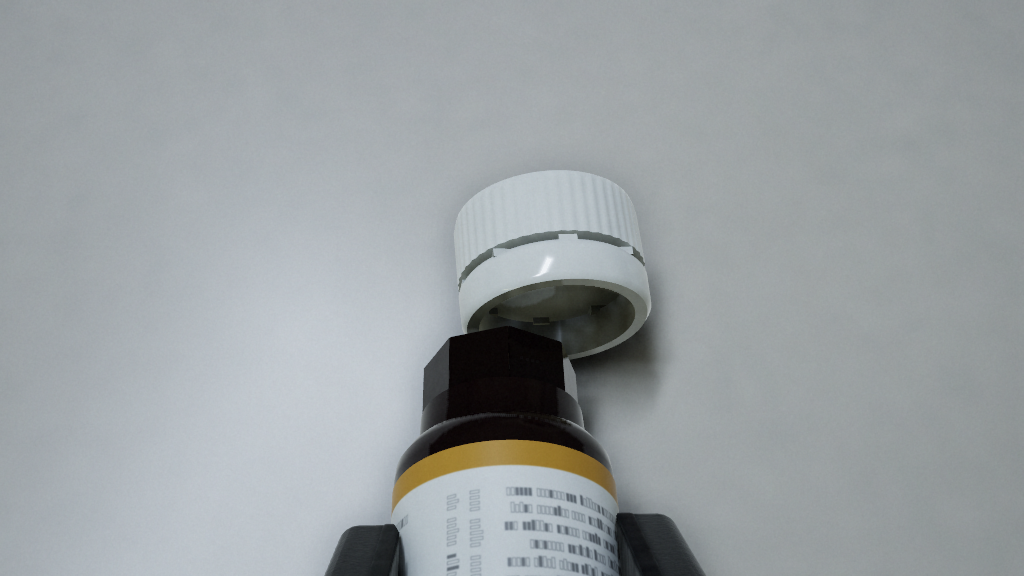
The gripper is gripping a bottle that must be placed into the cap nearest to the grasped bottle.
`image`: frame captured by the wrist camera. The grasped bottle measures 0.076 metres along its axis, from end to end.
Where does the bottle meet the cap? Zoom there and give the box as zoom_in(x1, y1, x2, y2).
zoom_in(290, 96, 770, 576)
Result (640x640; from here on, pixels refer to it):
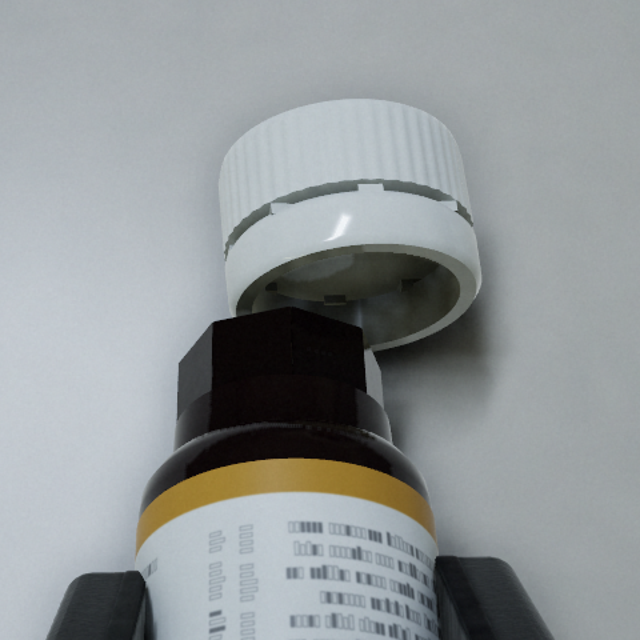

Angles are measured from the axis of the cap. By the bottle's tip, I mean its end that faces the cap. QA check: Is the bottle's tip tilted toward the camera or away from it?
The tip is tilted 10.4° away from the camera.

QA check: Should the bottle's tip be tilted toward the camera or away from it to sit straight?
The tip should be tilted 10.4° toward the camera.

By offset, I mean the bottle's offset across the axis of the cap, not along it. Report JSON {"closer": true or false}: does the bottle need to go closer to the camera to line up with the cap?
{"closer": true}

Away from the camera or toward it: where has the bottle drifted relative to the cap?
Away from it

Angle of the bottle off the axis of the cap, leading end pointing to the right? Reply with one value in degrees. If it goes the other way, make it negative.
2.5

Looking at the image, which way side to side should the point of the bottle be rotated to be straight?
Left
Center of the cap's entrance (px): (356, 303)
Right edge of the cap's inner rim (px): (461, 291)
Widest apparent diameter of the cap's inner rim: 210 px
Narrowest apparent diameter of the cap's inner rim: 94 px
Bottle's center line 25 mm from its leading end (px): (289, 634)
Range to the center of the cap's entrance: 12.3 cm
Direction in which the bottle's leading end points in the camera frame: [-0.04, -0.77, 0.63]
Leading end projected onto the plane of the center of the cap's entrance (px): (275, 322)
